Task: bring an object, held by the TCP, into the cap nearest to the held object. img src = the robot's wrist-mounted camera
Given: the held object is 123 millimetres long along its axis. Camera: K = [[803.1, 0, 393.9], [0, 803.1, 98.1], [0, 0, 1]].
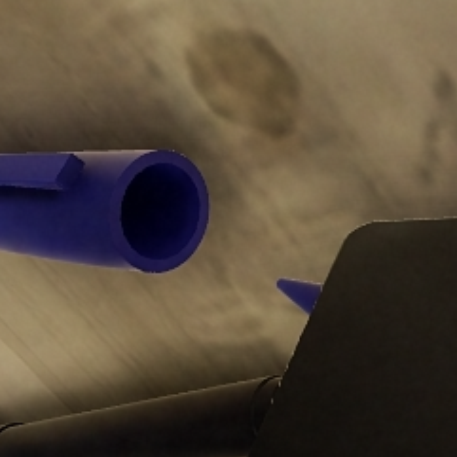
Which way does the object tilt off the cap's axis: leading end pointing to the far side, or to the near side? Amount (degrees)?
far side, 4°

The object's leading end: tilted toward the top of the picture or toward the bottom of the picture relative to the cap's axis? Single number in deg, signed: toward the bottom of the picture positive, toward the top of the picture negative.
-12

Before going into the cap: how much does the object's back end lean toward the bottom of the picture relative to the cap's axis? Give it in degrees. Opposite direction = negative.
12

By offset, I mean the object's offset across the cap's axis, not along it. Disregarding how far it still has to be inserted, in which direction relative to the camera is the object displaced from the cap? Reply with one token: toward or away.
away

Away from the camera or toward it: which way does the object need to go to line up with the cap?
toward

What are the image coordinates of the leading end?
x=279, y=282

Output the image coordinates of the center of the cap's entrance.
x=162, y=210

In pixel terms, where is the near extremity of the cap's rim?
x=120, y=205

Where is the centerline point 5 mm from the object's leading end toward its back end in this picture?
x=314, y=298

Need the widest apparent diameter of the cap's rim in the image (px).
98 px

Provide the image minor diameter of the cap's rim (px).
78 px

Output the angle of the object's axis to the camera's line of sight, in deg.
44°

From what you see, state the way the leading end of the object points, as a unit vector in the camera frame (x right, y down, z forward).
[-0.73, -0.13, 0.67]

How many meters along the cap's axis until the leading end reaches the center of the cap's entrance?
0.0093 m

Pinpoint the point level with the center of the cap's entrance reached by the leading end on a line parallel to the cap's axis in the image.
x=214, y=275

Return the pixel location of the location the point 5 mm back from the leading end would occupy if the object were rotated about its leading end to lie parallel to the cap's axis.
x=318, y=287
